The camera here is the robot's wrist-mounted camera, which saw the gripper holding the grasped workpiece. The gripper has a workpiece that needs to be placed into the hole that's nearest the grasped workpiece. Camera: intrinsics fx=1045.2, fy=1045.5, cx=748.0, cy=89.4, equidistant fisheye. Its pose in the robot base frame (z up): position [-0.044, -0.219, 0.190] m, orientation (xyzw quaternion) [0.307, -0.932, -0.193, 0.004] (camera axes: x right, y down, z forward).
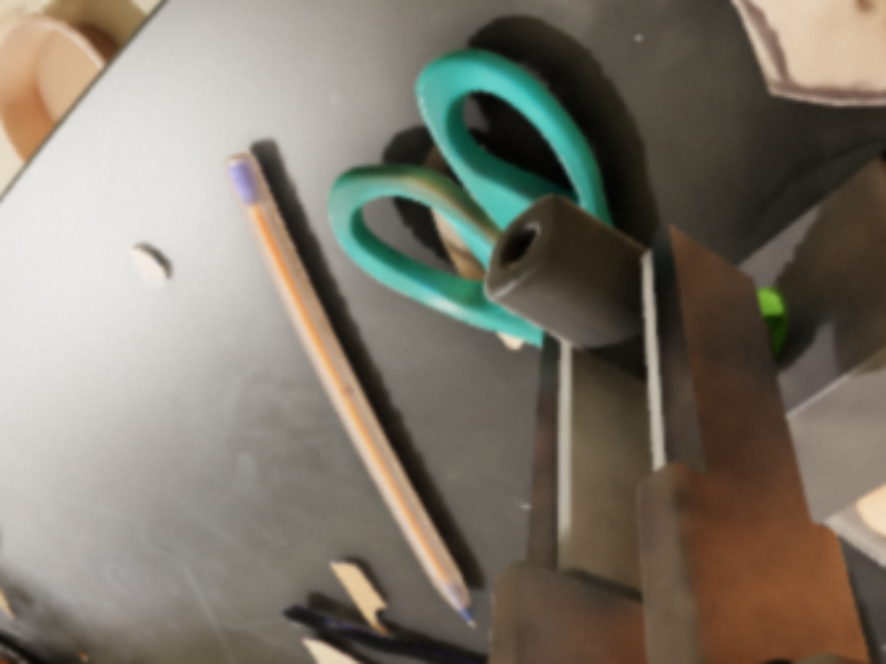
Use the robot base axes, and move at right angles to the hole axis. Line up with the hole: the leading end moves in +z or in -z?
-z

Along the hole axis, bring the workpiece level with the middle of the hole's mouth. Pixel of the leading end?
(749, 377)

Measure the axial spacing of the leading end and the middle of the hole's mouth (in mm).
3.8

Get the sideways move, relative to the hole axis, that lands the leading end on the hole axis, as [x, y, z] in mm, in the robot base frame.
[2.8, -0.4, -8.3]

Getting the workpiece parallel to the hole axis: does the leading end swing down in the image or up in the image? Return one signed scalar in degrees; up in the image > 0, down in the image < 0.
-1

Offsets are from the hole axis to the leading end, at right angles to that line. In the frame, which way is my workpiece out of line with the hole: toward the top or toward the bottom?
bottom

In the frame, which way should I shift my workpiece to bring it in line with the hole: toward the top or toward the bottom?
top

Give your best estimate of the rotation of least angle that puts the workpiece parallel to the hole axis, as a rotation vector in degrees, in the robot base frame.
[0, 2, 0]

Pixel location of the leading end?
(735, 368)

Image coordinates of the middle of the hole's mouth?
(743, 341)

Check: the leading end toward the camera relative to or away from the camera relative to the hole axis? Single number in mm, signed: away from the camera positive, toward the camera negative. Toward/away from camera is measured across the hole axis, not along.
-7.2

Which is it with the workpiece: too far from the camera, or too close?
Too close to the camera, 7.2 mm.

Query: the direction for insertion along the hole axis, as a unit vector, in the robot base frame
[-0.93, 0.19, -0.32]

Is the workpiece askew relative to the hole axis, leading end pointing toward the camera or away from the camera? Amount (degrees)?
2° away

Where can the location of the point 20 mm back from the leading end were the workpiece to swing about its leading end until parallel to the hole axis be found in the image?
(653, 319)

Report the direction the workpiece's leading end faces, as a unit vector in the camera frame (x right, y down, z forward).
[0.67, 0.54, 0.51]
